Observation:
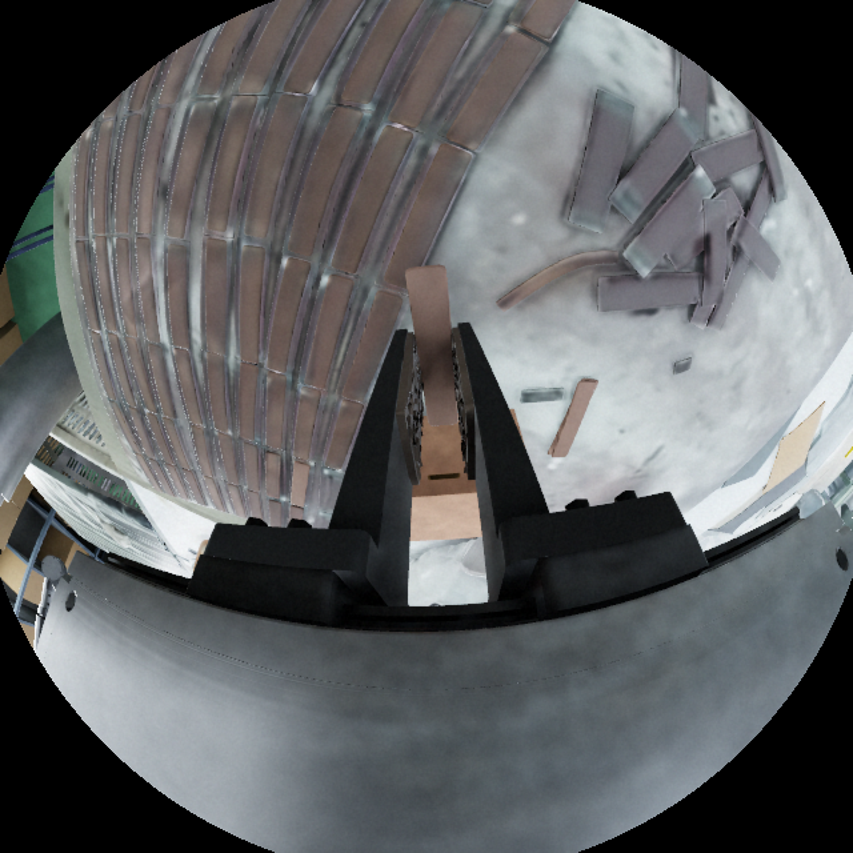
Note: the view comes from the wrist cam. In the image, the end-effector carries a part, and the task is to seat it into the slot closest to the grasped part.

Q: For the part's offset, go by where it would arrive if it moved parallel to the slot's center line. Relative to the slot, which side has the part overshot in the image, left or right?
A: Right
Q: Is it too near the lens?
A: No
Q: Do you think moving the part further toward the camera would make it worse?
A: No
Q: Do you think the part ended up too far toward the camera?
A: No
